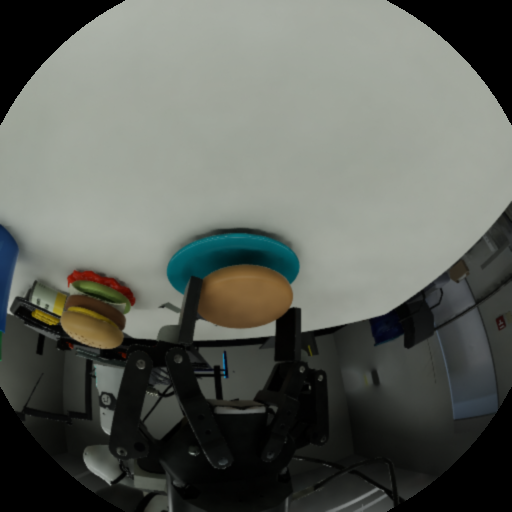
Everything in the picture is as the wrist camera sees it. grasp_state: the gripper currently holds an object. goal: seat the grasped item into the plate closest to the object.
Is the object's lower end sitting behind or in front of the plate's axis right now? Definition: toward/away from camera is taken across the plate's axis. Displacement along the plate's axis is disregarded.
In front
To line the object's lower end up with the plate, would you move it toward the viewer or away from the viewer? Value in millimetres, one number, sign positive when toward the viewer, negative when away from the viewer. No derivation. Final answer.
-7
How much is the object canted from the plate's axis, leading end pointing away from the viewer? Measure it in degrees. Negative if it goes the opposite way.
11
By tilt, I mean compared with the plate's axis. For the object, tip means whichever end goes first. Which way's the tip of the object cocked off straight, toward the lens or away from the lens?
Away
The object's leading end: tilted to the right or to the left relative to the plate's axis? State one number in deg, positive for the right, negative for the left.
2
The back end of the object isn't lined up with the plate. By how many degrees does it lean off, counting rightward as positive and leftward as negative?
-2°
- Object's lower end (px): (243, 295)
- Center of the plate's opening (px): (233, 279)
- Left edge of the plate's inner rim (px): (175, 283)
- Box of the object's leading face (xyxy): [195, 263, 289, 318]
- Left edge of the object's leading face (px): (196, 297)
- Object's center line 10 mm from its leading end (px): (244, 308)
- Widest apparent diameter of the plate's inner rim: 120 px
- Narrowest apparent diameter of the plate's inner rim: 60 px
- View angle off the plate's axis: 61°
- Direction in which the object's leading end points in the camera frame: [-0.10, -0.68, 0.72]
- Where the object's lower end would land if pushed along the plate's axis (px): (241, 274)
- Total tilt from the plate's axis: 12°
